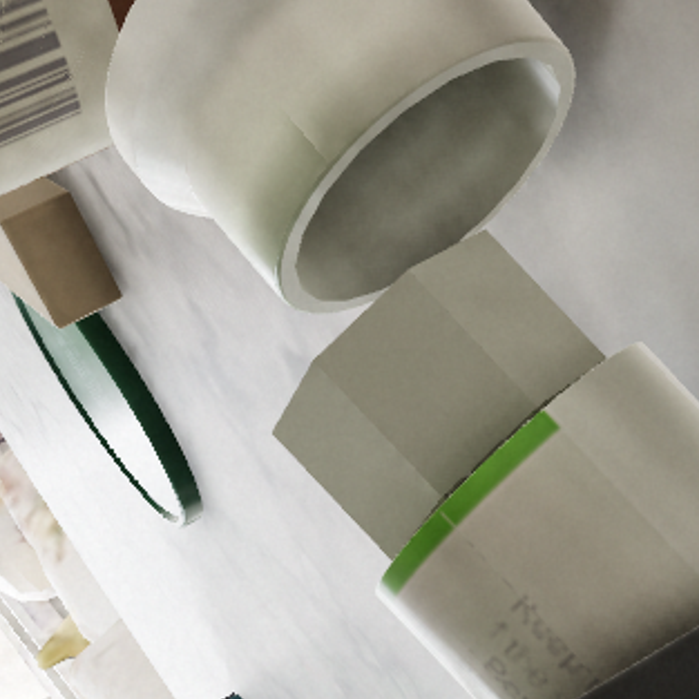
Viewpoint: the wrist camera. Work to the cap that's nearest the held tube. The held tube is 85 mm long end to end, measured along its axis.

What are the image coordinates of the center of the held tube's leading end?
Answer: (388,340)
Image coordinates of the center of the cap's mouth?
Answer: (431,186)
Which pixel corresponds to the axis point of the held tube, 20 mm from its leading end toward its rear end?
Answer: (563,526)
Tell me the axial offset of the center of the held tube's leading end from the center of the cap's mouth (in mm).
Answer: 6.4 mm
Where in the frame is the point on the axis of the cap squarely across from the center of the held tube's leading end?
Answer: (483,248)
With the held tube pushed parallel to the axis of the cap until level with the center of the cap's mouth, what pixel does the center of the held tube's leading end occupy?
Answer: (338,279)
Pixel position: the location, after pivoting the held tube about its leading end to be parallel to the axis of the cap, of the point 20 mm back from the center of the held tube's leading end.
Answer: (548,536)
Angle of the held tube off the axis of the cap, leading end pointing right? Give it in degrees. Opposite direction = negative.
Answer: -4
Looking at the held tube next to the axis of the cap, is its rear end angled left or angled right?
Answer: right
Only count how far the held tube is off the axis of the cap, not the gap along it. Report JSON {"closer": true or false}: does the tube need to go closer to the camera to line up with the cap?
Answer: {"closer": true}
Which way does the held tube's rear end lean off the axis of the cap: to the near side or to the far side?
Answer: far side
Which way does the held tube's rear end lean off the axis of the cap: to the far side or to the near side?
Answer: far side
